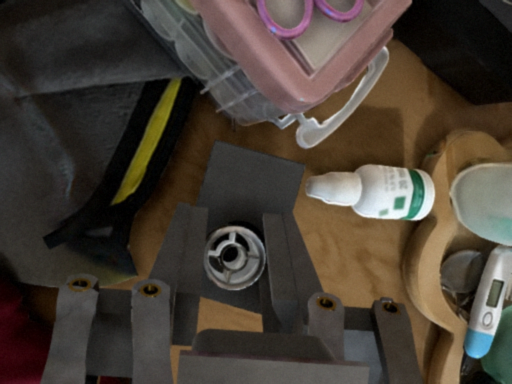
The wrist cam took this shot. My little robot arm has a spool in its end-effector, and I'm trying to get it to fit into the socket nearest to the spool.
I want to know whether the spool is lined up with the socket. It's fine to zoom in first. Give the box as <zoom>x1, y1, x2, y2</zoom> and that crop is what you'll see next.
<zoom>170, 180, 320, 330</zoom>
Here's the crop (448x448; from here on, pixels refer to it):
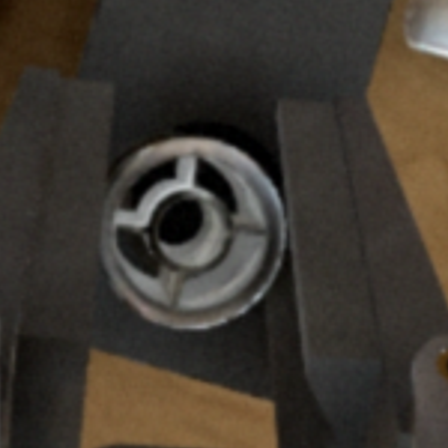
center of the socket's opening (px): (204, 205)
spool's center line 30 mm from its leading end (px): (189, 230)
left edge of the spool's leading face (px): (90, 216)
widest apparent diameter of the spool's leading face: 169 px
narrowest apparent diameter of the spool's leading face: 166 px
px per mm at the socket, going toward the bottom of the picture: 6.5
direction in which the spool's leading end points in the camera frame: [-0.12, 0.06, 0.99]
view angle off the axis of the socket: 8 degrees
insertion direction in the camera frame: [0.06, 0.02, 1.00]
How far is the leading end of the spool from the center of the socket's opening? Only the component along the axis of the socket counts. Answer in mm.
Can't tell exactly when looking along the axis: about 0 to 15 mm. A look from the side would help.
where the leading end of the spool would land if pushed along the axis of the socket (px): (177, 213)
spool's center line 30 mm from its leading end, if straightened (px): (148, 240)
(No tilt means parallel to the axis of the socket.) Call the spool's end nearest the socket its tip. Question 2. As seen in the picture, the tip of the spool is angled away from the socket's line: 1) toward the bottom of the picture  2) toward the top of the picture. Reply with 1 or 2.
1
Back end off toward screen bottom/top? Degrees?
Toward screen top, 2°
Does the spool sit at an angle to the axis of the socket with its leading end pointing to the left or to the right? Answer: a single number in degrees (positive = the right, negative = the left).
-10
